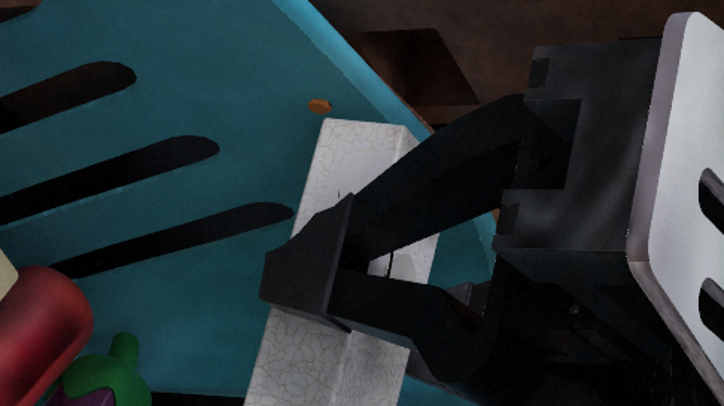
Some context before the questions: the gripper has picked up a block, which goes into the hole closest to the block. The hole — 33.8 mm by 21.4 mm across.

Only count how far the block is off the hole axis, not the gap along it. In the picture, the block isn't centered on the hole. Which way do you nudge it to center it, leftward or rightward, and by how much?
Rightward, 2.4 mm
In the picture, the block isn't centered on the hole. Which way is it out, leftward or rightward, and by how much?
Leftward, 2.4 mm
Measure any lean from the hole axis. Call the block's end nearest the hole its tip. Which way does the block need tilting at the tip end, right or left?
Left
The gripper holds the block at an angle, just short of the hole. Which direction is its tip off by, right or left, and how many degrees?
Right, 3 degrees
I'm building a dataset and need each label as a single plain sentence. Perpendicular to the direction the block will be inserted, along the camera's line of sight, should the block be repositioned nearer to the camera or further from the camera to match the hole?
It should be repositioned nearer to the camera.
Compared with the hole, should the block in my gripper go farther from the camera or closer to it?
It should go closer to the camera.
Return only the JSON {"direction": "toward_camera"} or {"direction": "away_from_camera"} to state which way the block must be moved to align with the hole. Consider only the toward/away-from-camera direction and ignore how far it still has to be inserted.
{"direction": "toward_camera"}
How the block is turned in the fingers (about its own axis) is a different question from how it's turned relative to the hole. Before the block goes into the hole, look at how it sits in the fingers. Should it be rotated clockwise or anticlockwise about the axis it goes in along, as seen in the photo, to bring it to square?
It should be rotated anticlockwise.
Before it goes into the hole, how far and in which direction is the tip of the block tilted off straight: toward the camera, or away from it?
9° toward the camera
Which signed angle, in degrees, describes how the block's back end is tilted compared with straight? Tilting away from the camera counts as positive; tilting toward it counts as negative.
+9°
